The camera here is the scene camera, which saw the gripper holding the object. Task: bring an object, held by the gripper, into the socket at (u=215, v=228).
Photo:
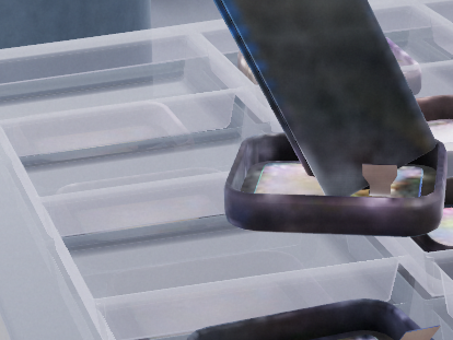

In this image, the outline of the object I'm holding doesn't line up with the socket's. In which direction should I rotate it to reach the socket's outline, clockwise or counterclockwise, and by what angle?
Counterclockwise, 26°.
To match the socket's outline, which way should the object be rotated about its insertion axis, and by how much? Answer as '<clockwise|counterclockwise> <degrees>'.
counterclockwise 26
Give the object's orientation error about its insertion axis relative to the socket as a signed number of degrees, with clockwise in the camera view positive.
26°
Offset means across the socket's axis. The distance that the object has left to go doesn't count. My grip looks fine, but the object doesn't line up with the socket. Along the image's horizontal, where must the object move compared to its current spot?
To the left of it.
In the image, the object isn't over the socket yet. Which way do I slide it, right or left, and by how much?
Left, 26.5 mm
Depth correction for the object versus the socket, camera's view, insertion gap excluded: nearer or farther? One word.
nearer
